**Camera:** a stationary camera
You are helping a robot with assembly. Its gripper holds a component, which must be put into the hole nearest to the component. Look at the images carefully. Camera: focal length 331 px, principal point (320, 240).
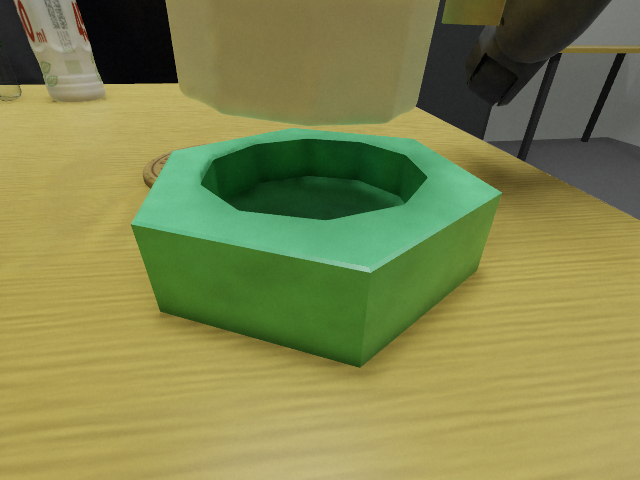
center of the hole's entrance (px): (314, 168)
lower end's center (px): (301, 99)
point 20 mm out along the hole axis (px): (314, 116)
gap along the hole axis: 25.3 mm
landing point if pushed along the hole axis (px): (302, 164)
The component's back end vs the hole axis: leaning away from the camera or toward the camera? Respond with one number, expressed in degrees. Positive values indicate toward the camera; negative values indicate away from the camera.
2
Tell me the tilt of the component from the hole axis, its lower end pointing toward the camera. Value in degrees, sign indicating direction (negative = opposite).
-2
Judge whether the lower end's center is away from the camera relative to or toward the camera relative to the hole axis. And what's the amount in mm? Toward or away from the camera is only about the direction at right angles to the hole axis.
away, 4.5 mm
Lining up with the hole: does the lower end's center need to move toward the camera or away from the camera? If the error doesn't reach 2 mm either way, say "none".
toward
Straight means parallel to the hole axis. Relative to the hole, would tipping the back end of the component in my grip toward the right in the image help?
No
